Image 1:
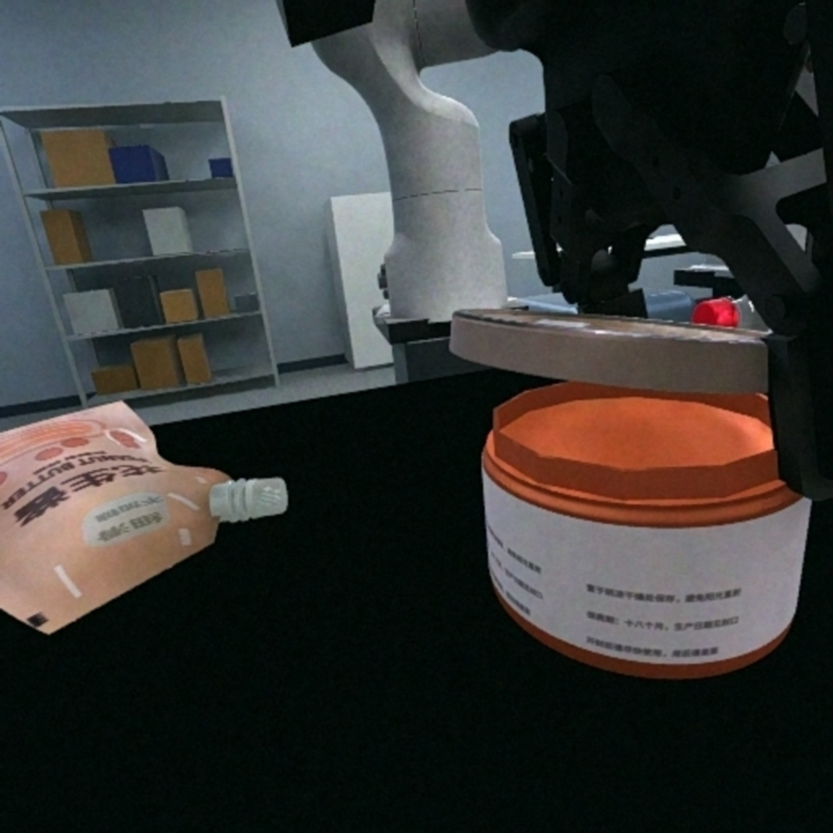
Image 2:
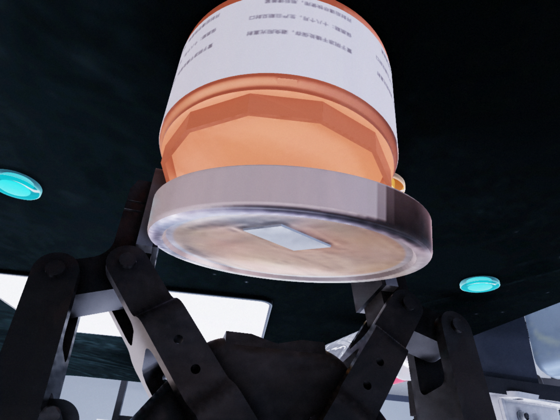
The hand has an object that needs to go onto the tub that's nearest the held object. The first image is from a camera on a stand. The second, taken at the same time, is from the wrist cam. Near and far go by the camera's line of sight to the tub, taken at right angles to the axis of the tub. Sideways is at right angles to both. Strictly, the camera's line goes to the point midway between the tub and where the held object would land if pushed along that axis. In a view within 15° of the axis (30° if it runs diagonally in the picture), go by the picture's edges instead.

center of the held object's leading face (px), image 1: (603, 360)
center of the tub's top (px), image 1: (631, 412)
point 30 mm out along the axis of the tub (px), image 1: (633, 303)
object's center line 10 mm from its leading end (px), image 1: (609, 324)
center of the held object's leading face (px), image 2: (290, 224)
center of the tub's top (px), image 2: (275, 191)
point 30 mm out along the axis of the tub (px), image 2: (267, 272)
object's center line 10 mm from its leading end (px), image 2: (287, 254)
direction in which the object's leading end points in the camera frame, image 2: [0.09, -0.94, 0.34]
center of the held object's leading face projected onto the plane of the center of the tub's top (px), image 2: (292, 186)
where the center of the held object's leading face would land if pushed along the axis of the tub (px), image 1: (603, 411)

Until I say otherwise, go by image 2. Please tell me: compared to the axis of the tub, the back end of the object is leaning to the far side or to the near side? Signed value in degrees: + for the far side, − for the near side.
10

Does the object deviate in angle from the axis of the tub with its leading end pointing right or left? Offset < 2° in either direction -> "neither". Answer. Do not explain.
neither

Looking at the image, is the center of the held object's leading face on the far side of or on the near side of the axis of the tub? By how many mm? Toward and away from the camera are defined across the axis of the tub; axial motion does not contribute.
near side, 4 mm

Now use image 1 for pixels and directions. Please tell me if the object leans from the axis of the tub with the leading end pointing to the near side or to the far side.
near side

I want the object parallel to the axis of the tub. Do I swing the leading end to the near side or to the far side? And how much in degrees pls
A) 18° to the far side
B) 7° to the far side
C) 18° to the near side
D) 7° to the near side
B

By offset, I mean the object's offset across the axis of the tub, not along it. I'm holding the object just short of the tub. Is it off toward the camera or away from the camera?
It's off away from the camera.
